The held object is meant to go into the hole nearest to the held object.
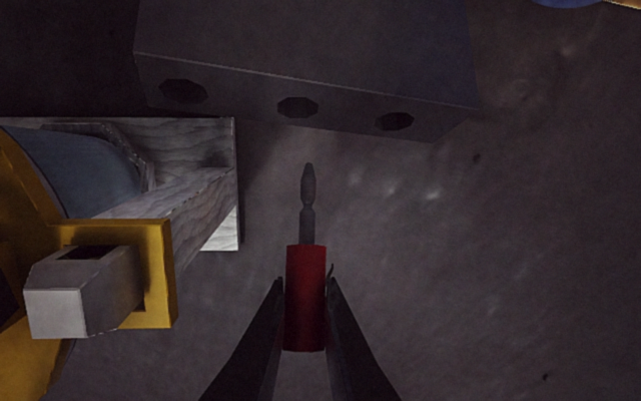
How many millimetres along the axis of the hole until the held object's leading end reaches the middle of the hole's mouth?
17.7 mm
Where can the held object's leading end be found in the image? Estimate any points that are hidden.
[309, 163]
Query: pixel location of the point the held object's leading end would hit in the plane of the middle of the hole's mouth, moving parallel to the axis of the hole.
[308, 121]
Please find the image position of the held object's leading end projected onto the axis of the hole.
[297, 152]
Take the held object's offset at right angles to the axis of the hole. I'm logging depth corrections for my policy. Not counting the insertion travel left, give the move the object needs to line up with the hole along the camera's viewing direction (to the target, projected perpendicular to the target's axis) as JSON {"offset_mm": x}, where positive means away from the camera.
{"offset_mm": -10.3}
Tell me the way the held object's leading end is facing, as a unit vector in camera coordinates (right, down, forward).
[0.02, -0.97, 0.26]
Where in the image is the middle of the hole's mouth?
[297, 108]
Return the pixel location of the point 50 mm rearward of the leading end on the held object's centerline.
[304, 297]
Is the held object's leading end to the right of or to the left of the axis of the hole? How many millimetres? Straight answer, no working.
Right, 4.4 mm
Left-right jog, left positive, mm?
4.4 mm
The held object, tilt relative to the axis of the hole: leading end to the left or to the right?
Right
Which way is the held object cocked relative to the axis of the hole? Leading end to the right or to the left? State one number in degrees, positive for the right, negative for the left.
+2
